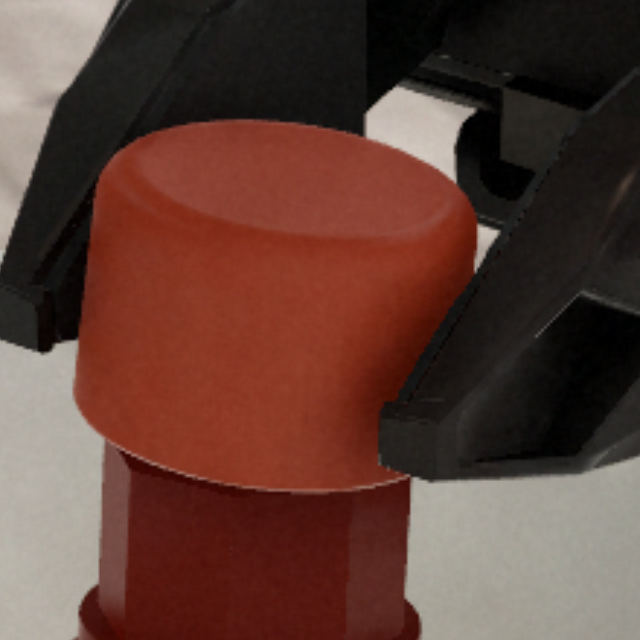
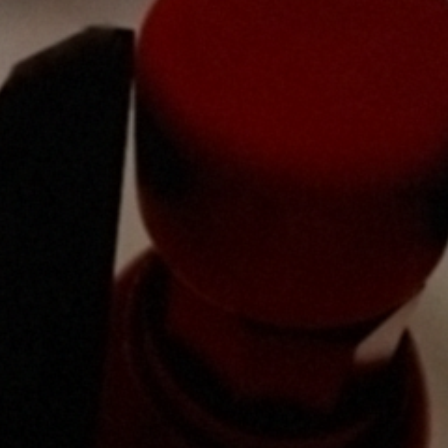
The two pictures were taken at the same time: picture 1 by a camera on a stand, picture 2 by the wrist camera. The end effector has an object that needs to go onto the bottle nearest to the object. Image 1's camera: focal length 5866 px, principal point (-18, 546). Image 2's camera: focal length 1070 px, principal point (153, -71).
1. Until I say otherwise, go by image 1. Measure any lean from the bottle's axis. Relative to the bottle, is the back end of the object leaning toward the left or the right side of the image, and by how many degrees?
Toward the right side, 4 degrees
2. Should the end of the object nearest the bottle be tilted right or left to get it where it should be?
right
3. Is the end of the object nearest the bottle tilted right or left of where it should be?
left
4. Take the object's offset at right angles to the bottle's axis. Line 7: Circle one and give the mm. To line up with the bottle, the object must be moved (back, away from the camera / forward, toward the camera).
Back, away from the camera, 2 mm
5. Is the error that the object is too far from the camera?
No
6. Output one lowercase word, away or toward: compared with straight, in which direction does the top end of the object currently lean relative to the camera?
toward
